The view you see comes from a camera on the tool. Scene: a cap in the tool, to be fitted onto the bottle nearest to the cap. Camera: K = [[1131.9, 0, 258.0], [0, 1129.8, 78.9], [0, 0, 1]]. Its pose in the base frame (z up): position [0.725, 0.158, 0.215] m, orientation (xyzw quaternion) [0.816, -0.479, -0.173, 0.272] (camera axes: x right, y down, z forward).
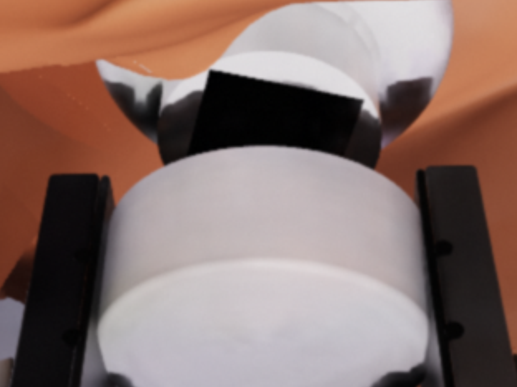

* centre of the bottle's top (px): (269, 141)
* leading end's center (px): (266, 246)
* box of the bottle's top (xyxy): [157, 50, 382, 221]
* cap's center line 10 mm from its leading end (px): (265, 317)
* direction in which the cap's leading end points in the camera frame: [0.02, -0.74, 0.67]

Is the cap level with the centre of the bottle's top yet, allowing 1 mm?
no
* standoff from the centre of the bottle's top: 19.4 mm
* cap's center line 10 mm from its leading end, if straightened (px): (265, 308)
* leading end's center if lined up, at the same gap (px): (267, 244)
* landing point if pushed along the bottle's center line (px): (268, 143)

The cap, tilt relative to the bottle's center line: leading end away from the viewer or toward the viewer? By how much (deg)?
10° toward

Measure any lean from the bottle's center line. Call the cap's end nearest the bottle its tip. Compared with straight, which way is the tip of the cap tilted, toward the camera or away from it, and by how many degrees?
Toward the camera, 10°

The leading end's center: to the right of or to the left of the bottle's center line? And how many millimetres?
0.1 mm left

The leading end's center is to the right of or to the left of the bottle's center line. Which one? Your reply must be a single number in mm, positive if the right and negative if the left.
-0.1

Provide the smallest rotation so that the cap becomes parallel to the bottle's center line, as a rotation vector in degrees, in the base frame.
[-5, 9, 0]

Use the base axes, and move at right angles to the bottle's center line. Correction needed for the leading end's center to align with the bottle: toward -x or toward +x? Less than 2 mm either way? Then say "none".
none

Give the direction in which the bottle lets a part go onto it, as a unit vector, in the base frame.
[0.00, 0.00, -1.00]
